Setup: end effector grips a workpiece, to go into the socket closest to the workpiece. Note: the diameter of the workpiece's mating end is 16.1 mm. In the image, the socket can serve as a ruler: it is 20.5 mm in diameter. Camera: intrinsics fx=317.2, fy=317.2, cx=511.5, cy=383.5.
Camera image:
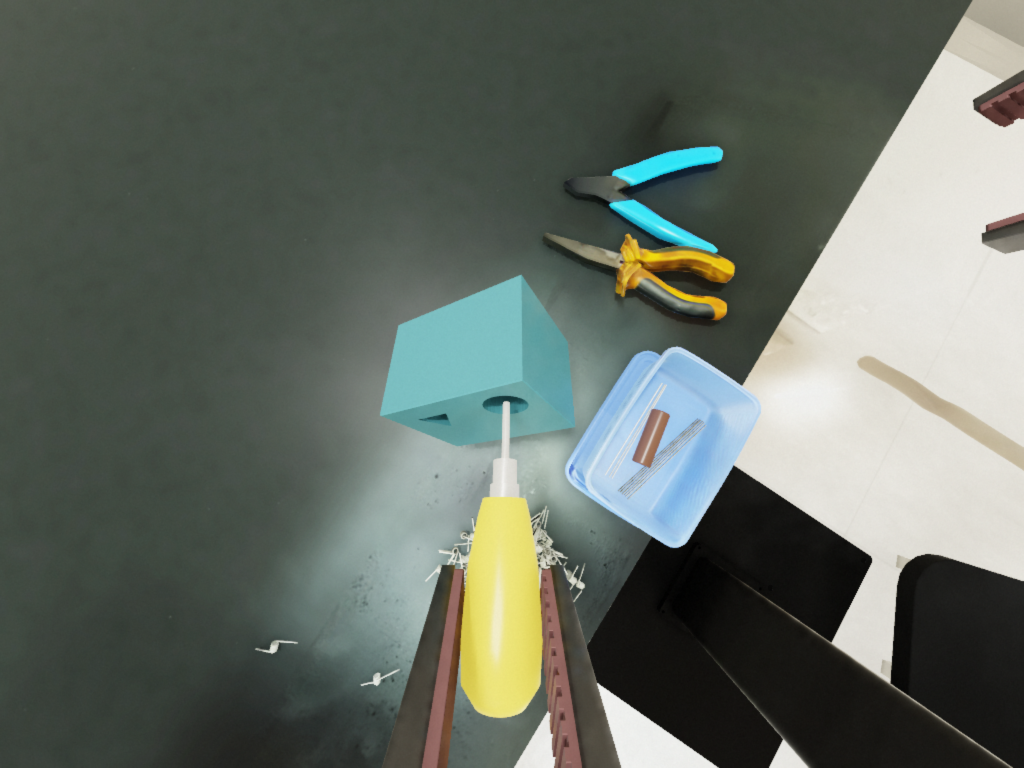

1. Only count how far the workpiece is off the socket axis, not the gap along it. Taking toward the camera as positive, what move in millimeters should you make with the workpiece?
-7.9 mm

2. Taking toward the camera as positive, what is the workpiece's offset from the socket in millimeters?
7.9 mm

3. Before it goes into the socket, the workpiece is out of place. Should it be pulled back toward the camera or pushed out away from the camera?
Pushed out

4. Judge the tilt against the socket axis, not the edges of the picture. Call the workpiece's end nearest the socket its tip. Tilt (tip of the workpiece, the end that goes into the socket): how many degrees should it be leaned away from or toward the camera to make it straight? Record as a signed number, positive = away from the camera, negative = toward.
3°

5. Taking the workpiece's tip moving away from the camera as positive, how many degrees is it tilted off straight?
-3°

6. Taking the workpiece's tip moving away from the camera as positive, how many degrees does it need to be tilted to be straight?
3°
